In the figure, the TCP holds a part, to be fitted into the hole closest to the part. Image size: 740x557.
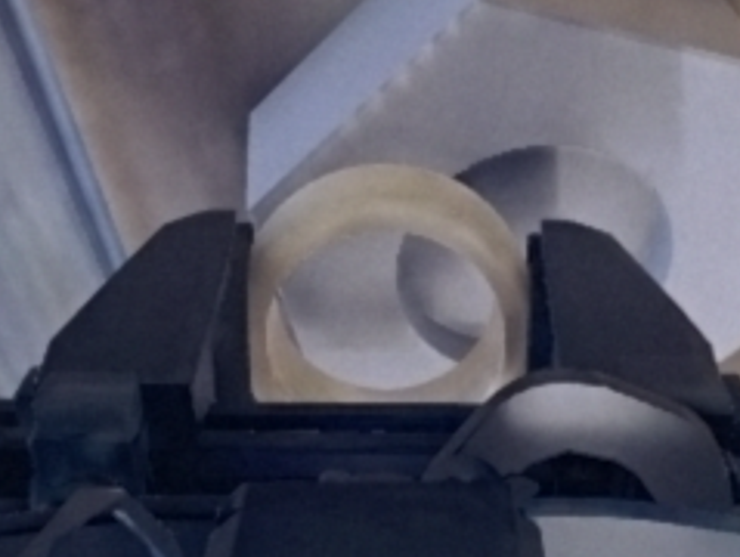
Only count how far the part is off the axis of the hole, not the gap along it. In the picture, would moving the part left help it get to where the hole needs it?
No

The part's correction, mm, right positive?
23 mm

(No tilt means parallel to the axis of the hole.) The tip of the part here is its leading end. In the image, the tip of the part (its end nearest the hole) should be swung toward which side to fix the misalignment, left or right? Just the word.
left

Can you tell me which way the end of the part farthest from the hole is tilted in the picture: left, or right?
Left

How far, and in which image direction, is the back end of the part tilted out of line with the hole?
2° to the left

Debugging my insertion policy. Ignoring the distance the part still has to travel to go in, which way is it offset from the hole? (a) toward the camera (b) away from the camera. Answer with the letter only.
a

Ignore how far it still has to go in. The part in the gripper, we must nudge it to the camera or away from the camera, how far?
Away from the camera, 8 mm.

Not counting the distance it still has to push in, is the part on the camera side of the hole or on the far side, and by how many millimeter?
On the camera side, 8 mm.

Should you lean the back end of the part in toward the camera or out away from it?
away
